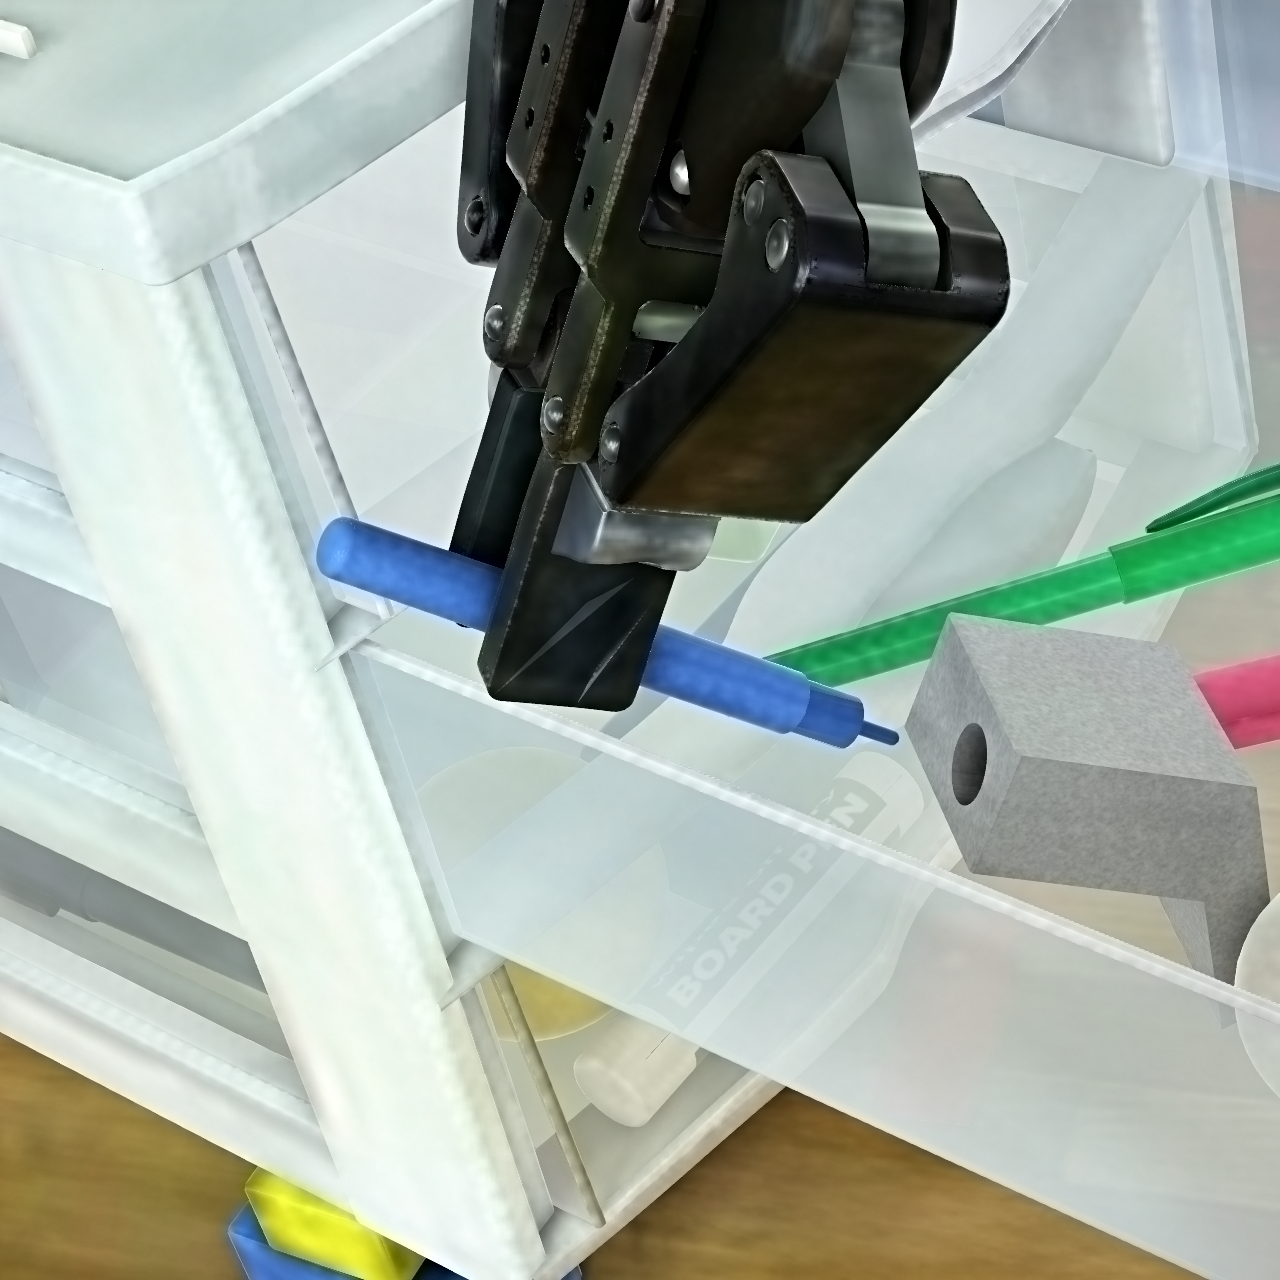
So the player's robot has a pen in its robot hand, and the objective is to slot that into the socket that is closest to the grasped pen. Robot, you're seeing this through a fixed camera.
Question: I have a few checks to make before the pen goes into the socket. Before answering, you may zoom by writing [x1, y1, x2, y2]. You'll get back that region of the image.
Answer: [730, 570, 1110, 950]
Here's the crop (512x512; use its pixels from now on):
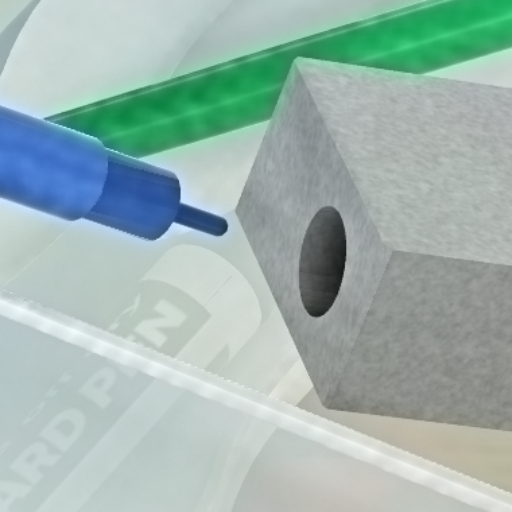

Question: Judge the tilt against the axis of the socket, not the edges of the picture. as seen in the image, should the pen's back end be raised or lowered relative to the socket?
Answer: it should be lowered.

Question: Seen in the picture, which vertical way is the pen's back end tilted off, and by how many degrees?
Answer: Up, 9°

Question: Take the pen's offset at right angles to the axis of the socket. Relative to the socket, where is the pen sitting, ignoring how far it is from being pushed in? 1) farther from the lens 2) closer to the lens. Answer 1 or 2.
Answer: 2

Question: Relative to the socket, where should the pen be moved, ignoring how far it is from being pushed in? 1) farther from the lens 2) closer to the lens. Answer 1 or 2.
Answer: 1

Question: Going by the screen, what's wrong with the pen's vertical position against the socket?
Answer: It's high

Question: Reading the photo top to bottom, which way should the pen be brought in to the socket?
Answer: Toward the bottom

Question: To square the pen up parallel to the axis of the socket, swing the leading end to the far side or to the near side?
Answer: near side

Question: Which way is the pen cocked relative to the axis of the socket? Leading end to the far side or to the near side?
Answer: far side

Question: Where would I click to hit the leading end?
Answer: (225, 228)

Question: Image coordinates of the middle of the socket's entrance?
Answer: (322, 261)

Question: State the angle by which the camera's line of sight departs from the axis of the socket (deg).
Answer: 66°

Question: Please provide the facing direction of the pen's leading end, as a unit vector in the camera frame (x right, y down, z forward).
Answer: [0.82, 0.28, 0.51]

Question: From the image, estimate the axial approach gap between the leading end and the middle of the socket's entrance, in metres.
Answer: 0.013 m

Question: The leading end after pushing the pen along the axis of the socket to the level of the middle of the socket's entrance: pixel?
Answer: (331, 243)

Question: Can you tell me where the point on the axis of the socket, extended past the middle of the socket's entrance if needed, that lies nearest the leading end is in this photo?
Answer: (216, 247)
